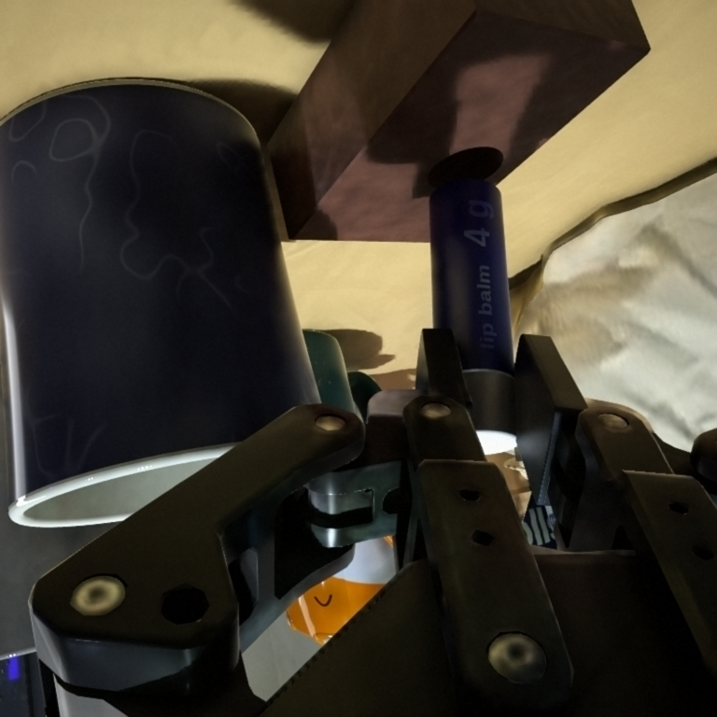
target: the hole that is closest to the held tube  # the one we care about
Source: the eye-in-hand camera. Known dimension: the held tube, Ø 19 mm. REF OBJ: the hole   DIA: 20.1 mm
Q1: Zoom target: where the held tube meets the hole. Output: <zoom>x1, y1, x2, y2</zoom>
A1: <zoom>317, 60, 717, 460</zoom>
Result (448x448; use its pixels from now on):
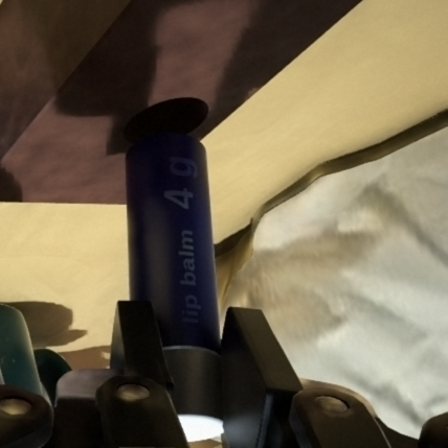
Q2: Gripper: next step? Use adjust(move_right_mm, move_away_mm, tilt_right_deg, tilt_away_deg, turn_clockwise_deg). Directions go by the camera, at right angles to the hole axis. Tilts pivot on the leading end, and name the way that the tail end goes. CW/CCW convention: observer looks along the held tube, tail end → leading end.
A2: adjust(2.3, -6.1, 11, 11, 0)
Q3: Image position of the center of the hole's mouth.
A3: [165, 122]
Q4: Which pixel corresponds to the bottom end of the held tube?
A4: [165, 155]
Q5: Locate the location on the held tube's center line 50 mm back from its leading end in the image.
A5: [175, 353]
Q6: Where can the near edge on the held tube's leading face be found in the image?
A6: [159, 132]
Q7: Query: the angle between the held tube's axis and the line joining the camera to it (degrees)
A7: 55°
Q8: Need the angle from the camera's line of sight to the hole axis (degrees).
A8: 63°
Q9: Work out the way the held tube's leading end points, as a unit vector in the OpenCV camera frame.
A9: [0.01, -0.92, 0.38]
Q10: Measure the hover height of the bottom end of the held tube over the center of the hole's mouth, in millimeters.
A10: 5 mm
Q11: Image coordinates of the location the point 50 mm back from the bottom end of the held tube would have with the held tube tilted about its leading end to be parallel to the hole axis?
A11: [226, 356]
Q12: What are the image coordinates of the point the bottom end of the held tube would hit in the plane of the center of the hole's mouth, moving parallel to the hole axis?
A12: [159, 137]
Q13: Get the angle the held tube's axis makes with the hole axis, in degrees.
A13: 15°
